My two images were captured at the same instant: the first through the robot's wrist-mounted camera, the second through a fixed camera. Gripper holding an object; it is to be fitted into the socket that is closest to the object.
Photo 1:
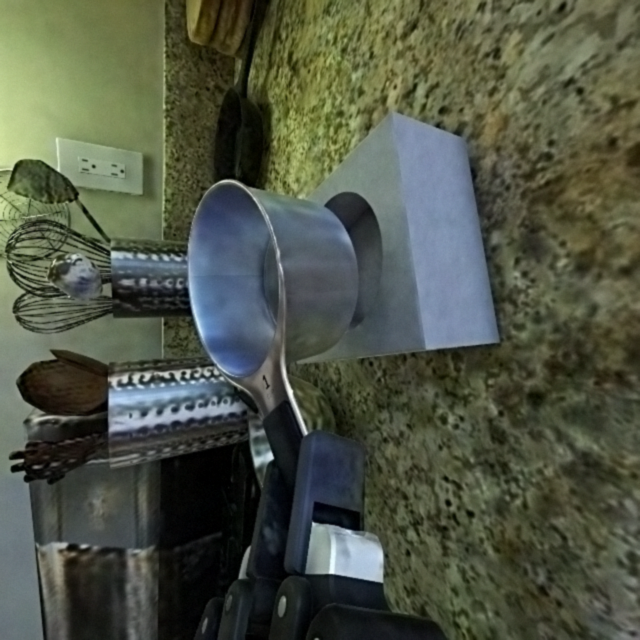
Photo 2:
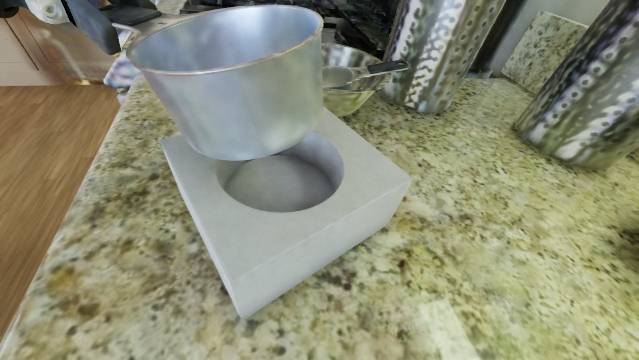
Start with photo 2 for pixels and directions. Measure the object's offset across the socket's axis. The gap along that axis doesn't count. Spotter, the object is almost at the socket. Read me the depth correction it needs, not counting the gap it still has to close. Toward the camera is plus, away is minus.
+7.4 mm
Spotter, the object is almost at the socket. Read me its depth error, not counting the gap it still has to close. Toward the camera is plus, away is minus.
-7.4 mm
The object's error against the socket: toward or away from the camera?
Away
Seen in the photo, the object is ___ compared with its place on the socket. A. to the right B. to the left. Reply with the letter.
B
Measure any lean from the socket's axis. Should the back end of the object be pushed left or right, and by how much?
Right, 12°
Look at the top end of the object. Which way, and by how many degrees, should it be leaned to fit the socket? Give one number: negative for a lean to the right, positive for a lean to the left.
-12°
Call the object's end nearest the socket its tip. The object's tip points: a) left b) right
b
